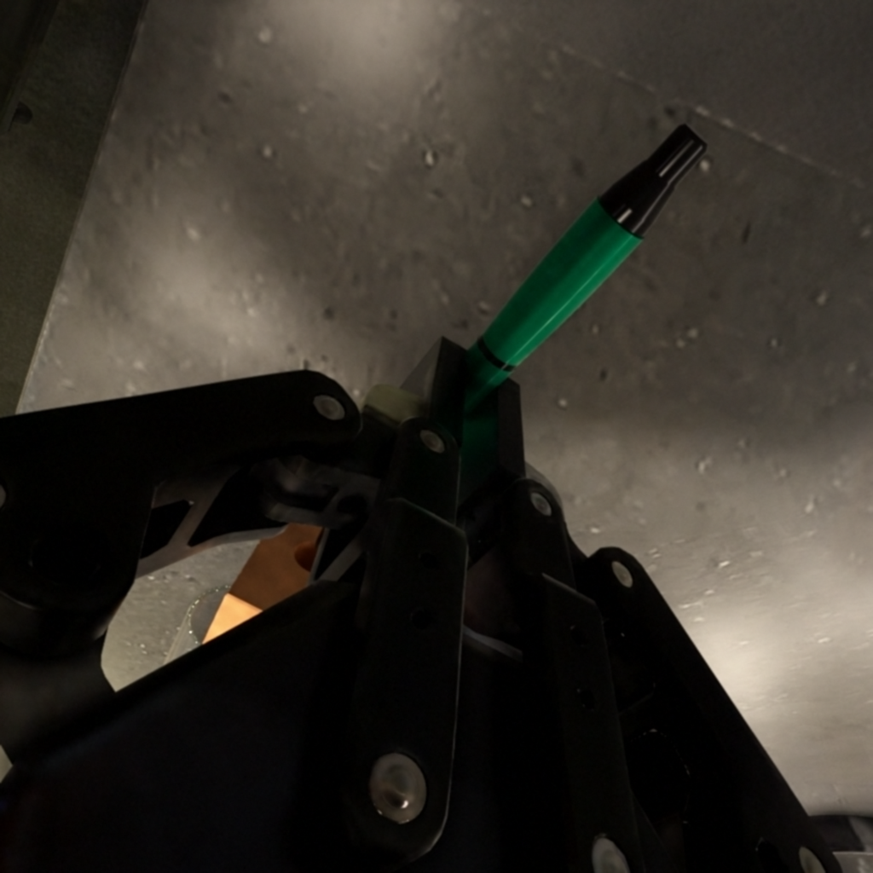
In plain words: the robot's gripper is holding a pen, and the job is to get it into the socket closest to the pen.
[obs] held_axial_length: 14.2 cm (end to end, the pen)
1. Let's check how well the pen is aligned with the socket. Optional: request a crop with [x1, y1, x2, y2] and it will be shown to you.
[280, 500, 380, 600]
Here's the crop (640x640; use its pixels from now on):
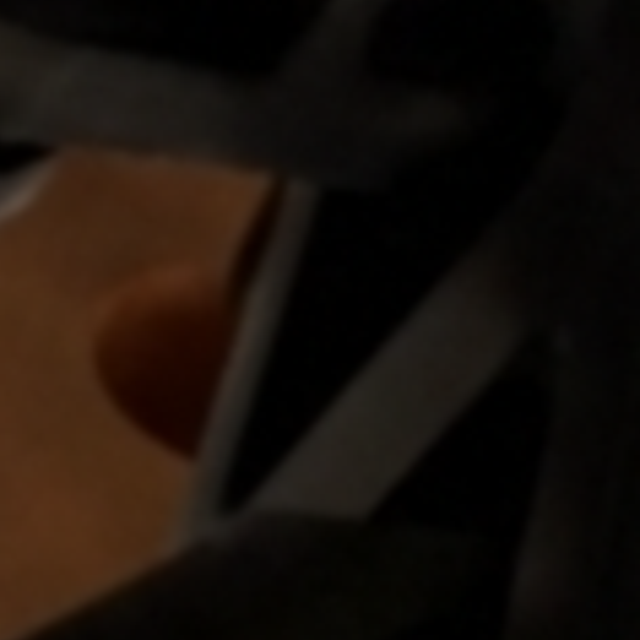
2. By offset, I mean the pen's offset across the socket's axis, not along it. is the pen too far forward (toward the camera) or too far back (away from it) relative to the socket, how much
too far back, 3 mm
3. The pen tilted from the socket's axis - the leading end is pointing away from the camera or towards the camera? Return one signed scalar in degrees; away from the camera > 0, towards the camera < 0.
2.3
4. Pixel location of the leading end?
(255, 300)
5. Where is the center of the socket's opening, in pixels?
(203, 367)
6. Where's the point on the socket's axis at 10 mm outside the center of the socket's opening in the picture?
(277, 240)
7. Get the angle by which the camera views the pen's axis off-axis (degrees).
39.7°
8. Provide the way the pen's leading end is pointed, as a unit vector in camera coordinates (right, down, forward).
[-0.55, 0.59, 0.59]
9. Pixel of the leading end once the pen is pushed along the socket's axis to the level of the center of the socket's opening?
(237, 331)
